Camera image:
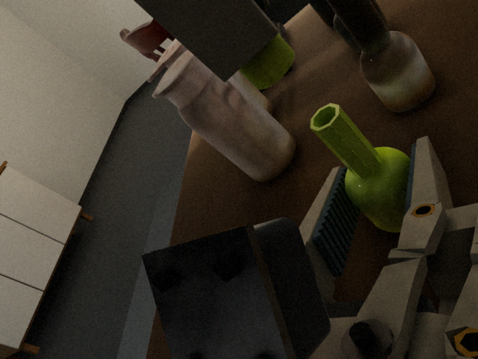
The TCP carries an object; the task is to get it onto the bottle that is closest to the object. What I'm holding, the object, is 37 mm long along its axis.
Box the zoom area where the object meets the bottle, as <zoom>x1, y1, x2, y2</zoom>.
<zoom>220, 40, 370, 190</zoom>
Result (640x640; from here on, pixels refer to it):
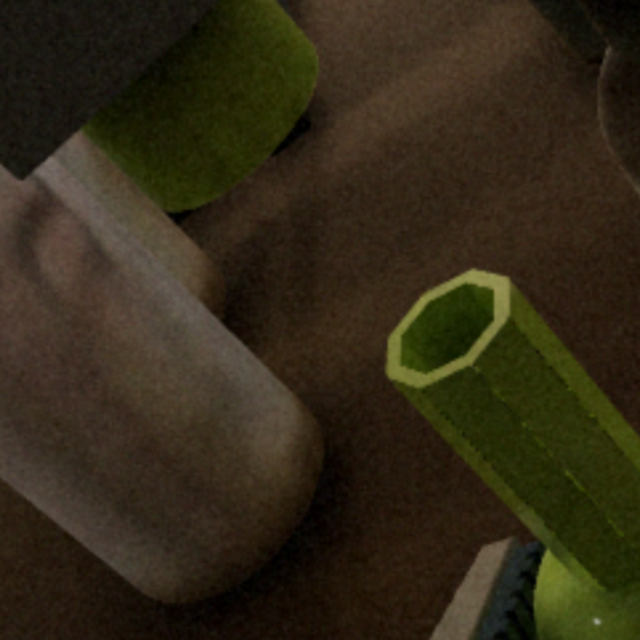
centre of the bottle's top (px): [445, 327]
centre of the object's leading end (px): [237, 132]
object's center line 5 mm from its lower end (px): [195, 87]
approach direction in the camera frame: [0.68, 0.53, 0.51]
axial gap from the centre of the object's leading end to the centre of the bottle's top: 26.5 mm
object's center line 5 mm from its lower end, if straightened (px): [196, 87]
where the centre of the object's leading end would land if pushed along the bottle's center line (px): [429, 343]
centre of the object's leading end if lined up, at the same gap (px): [254, 114]
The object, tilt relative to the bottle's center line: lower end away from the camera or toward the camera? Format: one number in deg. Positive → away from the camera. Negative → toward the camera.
-1
